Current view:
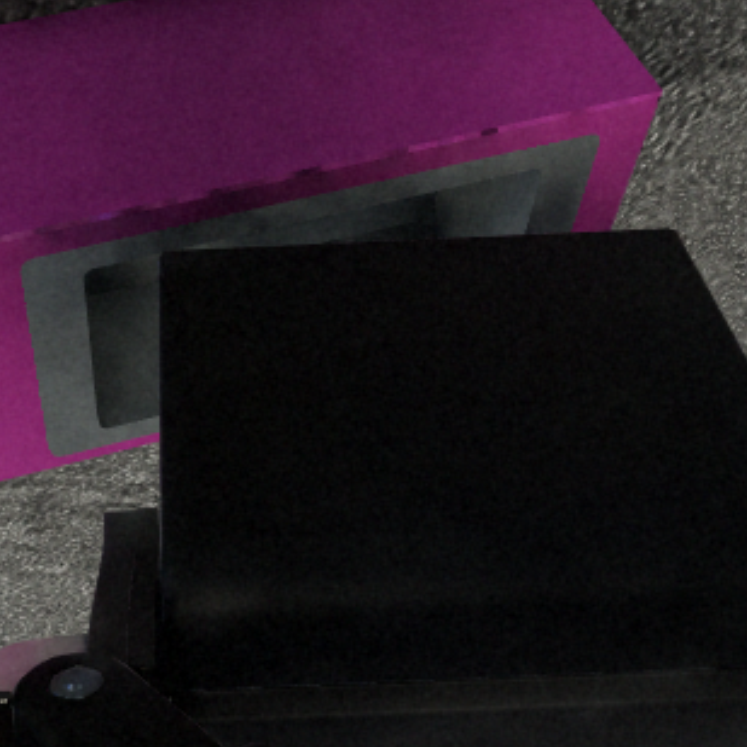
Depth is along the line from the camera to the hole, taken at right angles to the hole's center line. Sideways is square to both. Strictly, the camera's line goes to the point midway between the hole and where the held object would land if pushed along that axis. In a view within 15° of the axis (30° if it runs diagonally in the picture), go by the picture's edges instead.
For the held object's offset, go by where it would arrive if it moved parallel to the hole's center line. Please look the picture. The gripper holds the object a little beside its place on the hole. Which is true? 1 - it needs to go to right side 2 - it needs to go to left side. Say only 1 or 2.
2
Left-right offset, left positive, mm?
-10.0 mm
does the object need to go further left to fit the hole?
yes
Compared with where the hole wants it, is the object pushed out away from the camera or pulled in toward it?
Pulled in
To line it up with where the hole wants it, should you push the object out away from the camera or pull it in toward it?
Push out
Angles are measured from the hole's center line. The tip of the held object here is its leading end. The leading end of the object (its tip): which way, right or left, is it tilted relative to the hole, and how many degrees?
Right, 9°
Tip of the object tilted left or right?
Right
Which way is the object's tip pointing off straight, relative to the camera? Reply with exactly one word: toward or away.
away
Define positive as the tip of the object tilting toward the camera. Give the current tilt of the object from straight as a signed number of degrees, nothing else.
-18
